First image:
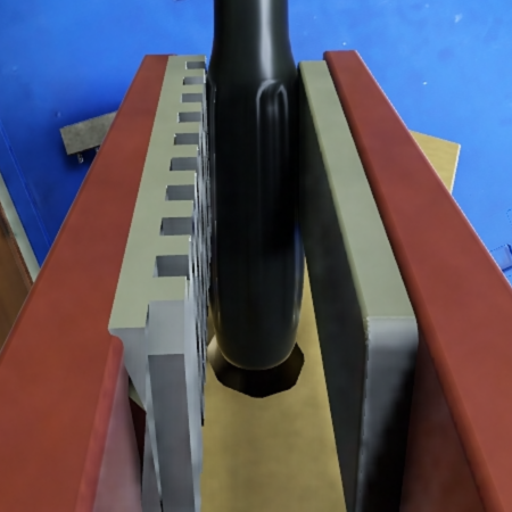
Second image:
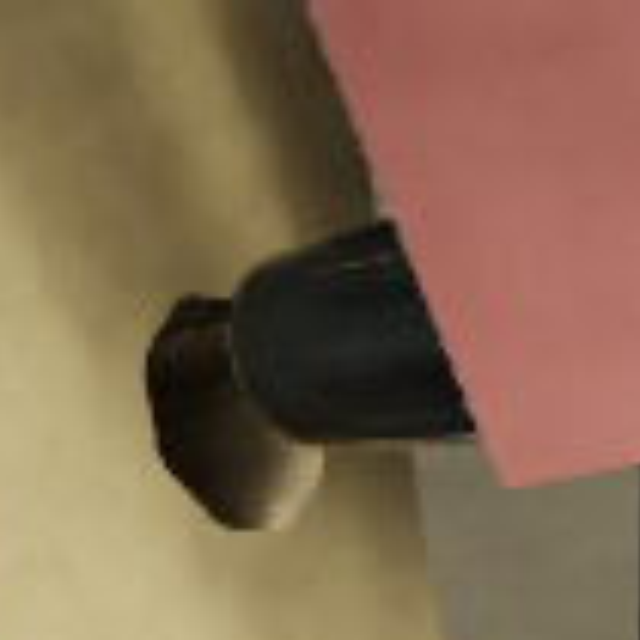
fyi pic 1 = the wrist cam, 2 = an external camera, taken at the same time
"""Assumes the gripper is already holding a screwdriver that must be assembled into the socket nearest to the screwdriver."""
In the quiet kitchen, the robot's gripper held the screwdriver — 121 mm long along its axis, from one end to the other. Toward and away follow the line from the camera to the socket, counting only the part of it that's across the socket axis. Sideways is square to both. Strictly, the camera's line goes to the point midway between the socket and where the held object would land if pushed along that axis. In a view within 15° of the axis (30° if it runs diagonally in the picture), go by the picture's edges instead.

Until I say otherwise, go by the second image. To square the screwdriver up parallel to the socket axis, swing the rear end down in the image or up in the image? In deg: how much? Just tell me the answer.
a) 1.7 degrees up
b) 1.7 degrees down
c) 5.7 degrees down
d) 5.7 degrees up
d

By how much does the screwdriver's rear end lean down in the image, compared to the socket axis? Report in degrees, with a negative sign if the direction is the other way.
5.7

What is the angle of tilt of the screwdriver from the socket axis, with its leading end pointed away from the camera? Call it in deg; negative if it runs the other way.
-8.5

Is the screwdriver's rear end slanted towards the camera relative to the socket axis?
No

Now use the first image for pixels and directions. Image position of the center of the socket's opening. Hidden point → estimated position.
(255, 355)

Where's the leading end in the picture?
(256, 350)

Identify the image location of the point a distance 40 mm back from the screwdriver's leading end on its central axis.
(252, 43)

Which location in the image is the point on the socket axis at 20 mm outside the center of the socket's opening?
(276, 233)

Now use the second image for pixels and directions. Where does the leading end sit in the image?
(267, 355)

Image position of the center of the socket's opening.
(237, 414)

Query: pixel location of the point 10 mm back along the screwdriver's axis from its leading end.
(425, 332)

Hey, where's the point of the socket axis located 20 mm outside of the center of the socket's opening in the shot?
(512, 341)

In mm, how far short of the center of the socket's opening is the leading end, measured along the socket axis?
4 mm

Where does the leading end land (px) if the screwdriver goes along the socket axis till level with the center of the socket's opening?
(222, 368)

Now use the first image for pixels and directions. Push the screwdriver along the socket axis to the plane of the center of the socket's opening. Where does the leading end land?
(253, 370)
